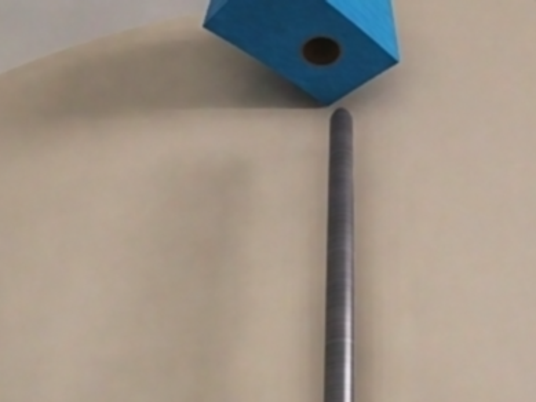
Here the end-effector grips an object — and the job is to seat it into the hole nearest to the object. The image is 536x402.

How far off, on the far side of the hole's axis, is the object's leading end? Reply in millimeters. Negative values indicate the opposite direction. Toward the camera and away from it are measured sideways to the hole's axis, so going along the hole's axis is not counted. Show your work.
Leading end at [341, 112], hole at [321, 51]
Gap along the axis ≈ 27.2 mm
Pushed straight in, it lands at [340, 65]
Its miss has a component of 13.5 px farther from the camera
Scale that way ≈ 1.98 px/mm
Offset = 13.5 / 1.98 = 6.8 mm
So: 6.8

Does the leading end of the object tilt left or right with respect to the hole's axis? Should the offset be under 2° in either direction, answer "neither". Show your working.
Leading end at [341, 112]
50 mm back along its center line: [340, 229]
If it were straight, that would be at [342, 230]
The difference has a component of 2.2 px left
At about 3.44 px/mm, that's 2.2 / 3.44 = 0.6 mm
Its tail end leans asin(0.6 / 50) = 1° that way, so its leading end points right
So: neither

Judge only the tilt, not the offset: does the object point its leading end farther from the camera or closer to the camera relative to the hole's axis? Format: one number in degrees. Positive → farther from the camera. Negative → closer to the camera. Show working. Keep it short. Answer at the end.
If it were straight, the object would be seen about 44° from end-on
It's seen about 44° from end-on
Its tail end leans 44 - 44 = 0°
So: 0

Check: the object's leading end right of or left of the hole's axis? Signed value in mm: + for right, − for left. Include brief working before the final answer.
Leading end at [341, 112], hole at [321, 51]
Gap along the axis ≈ 27.2 mm
Pushed straight in, it lands at [340, 65]
Its miss has a component of 19.6 px right
Scale that way ≈ 2.72 px/mm
Offset = 19.6 / 2.72 = 7.2 mm
So: 7.2

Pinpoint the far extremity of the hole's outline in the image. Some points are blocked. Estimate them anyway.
[321, 64]

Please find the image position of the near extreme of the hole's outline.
[321, 37]

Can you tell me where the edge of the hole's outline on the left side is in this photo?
[302, 51]

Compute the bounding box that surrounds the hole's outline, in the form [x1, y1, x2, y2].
[302, 37, 339, 64]

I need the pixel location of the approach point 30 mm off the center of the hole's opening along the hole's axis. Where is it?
[320, 103]

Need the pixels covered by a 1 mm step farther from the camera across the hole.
2.0

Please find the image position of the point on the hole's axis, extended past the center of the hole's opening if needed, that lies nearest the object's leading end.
[320, 98]
